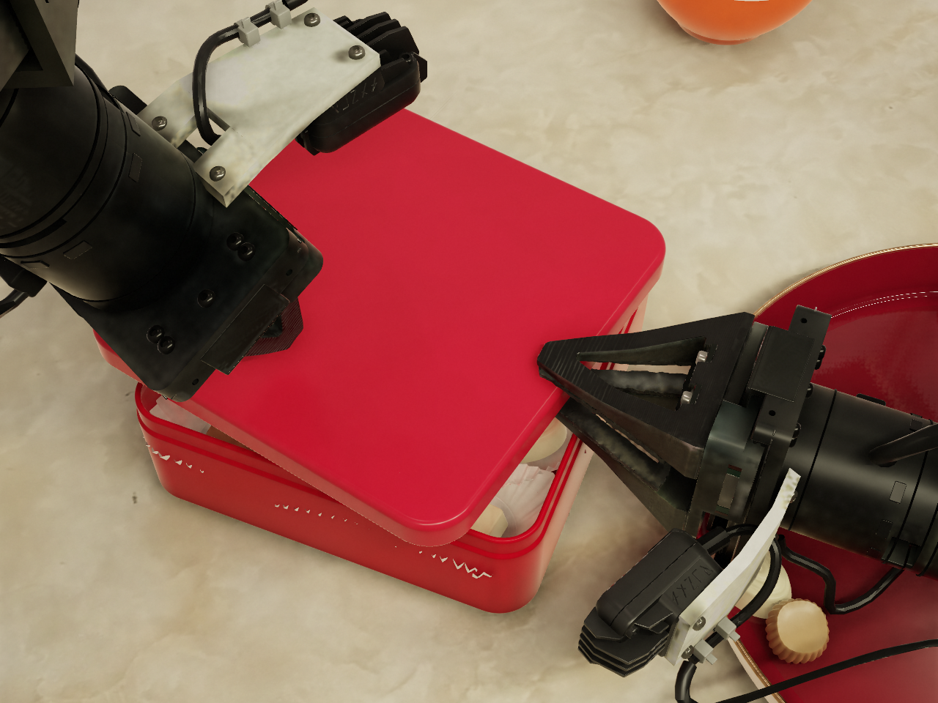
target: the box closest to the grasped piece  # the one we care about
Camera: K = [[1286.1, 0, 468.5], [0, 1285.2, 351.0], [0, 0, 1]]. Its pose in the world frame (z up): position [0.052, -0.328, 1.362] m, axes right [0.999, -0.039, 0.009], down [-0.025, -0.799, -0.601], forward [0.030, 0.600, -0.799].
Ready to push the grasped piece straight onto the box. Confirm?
No. Roll the grasped piece 12 deg counterclockwise, as seen from its back end. Shift the grasped piece 8 mm right and 2 mm to the near side. Then slide it straight on.

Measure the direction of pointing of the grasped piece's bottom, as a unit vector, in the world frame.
[0.01, -0.01, -1.00]

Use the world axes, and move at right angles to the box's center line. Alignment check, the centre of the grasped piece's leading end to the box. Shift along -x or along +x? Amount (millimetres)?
+x, 8 mm

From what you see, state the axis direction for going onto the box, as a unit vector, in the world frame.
[0.00, 0.00, -1.00]

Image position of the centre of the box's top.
(406, 314)

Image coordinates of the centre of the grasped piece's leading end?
(387, 299)

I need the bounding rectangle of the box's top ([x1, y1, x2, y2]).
[117, 127, 663, 555]

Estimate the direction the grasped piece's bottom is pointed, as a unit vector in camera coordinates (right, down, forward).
[0.00, 0.61, 0.79]

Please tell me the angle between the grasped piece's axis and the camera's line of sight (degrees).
40 deg

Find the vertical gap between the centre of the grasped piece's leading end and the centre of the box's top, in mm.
9 mm

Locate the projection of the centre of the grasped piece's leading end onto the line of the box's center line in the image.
(405, 302)

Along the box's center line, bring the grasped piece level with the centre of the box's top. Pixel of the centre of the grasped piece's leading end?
(388, 312)

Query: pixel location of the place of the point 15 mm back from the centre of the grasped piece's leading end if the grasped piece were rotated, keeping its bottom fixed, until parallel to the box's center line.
(385, 277)
